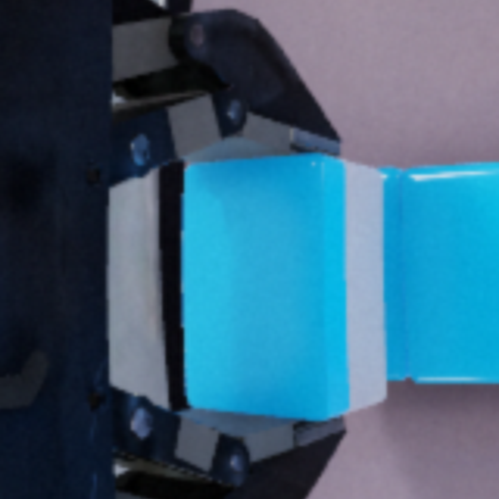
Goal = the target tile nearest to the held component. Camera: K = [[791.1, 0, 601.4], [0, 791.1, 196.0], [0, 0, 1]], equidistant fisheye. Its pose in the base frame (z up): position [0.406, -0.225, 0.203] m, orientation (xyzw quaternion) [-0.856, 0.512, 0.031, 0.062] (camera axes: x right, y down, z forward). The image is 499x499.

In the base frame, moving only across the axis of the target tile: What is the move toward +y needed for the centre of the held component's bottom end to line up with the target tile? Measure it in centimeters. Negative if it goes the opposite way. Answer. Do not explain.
0.3
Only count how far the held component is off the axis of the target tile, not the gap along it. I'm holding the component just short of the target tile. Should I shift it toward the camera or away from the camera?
I should shift it away from the camera.
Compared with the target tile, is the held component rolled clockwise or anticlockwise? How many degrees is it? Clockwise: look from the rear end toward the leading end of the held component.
1° clockwise
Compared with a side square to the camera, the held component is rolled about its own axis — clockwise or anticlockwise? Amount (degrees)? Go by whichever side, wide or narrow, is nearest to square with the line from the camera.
1° clockwise
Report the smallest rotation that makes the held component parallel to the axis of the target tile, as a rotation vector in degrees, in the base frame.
[4, 1, 0]
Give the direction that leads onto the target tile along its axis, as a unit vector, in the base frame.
[0.00, 0.00, -1.00]
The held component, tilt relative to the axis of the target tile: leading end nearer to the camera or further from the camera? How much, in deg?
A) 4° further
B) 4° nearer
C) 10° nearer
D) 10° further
B
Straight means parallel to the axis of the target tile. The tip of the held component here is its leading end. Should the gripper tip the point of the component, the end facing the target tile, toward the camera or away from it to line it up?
Away from it
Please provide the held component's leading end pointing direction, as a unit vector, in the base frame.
[0.02, -0.07, -1.00]
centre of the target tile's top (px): (332, 275)
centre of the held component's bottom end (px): (315, 285)
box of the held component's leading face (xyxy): [252, 168, 389, 402]
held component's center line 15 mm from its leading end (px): (279, 286)
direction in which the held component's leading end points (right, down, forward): [0.19, 0.09, 0.98]
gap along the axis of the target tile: 1.3 cm
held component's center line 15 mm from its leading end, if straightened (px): (283, 287)
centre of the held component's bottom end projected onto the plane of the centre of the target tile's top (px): (339, 283)
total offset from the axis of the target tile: 0.3 cm
